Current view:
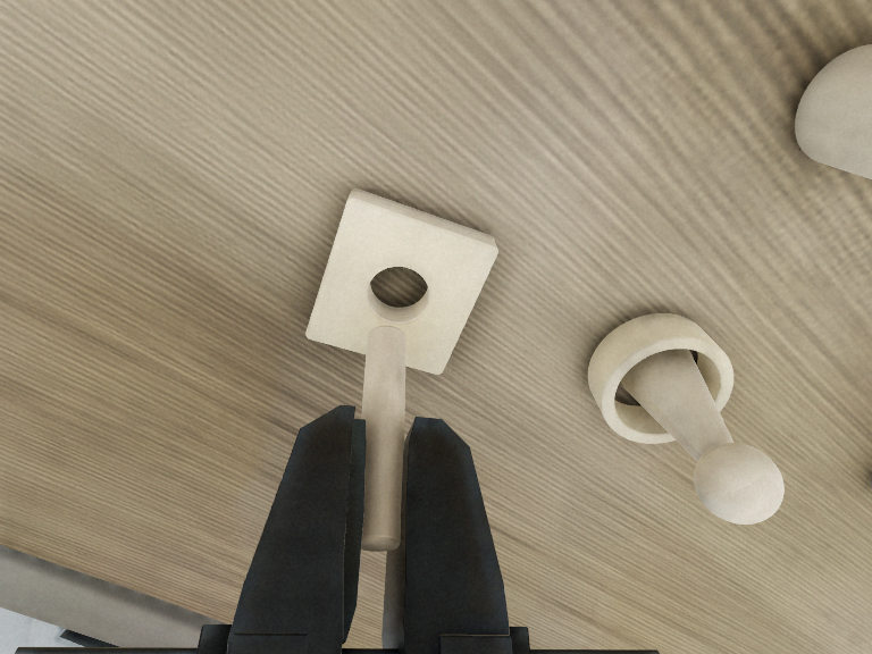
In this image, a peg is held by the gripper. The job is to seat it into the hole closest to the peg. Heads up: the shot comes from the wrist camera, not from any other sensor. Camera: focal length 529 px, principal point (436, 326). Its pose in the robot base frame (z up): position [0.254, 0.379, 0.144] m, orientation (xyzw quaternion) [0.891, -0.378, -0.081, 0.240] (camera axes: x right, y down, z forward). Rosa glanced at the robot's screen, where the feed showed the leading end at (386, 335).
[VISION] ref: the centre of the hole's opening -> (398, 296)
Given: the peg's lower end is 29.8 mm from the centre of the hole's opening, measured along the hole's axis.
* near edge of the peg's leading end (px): (387, 323)
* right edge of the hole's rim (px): (429, 298)
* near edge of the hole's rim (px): (400, 267)
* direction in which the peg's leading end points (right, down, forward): [-0.02, -0.80, 0.60]
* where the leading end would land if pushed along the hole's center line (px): (391, 282)
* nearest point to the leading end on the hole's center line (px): (395, 351)
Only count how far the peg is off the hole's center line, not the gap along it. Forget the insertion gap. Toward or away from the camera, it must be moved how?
Away from the camera
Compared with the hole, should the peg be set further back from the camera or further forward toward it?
Further back
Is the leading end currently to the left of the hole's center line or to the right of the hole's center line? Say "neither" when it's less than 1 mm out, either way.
left
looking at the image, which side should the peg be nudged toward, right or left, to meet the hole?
right
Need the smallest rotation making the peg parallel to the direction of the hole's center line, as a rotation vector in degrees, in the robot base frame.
[-16, 17, 0]
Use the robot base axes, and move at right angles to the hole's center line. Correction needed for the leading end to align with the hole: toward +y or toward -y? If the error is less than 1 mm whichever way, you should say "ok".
-y
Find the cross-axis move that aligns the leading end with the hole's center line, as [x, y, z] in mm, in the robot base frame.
[-1.9, -4.3, 0.0]
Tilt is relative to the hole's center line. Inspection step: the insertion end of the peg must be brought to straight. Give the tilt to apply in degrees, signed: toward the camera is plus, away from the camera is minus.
-24°
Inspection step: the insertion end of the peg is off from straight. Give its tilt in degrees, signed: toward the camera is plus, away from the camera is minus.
24°
